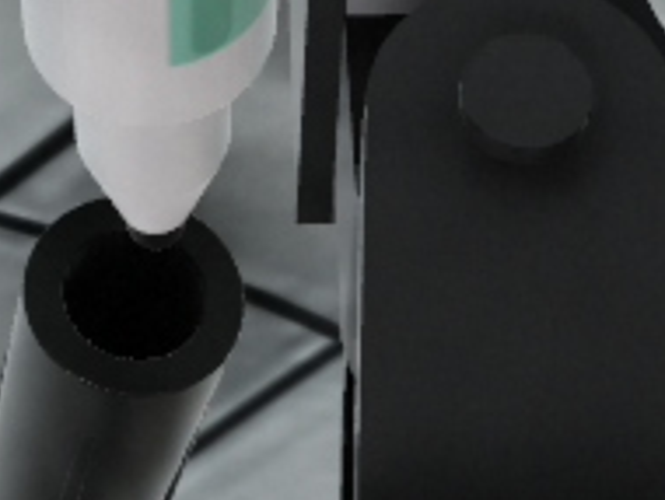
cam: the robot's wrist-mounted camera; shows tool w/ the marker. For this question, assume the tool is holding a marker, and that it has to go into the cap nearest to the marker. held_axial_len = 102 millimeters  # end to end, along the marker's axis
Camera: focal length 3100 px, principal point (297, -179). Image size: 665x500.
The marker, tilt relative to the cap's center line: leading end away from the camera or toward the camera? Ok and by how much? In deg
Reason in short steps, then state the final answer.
Leading end at (156, 223)
20 mm back along its center line: (152, 77)
If it were straight, that would be at (205, 71)
The difference has a component of 19.9 px toward the camera
At about 13.44 px/mm, that's 19.9 / 13.44 = 1.5 mm
Its back end leans asin(1.5 / 20) = 4° that way, so its leading end points away from the camera
=> away, 4°
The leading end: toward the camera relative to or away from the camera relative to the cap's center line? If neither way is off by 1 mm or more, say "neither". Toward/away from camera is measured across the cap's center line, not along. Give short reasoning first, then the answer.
Leading end at (156, 223), cap at (135, 292)
Gap along the axis ≈ 9.9 mm
Pushed straight in, it lands at (134, 291)
Its miss has a component of 1.0 px away from the camera
Scale that way ≈ 12.58 px/mm
Offset = 1.0 / 12.58 = 0.1 mm
=> neither
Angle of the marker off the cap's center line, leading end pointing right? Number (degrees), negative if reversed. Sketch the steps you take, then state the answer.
Leading end at (156, 223)
20 mm back along its center line: (152, 77)
If it were straight, that would be at (205, 71)
The difference has a component of 49.0 px left
At about 15.91 px/mm, that's 49.0 / 15.91 = 3.1 mm
Its back end leans asin(3.1 / 20) = 9° that way, so its leading end points right
=> 9
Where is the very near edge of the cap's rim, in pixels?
(114, 354)
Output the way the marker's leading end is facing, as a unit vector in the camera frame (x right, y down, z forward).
[-0.02, 0.56, 0.82]
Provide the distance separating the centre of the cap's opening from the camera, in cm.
22.2 cm
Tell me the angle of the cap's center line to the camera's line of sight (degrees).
29°
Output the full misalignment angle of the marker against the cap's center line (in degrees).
10°
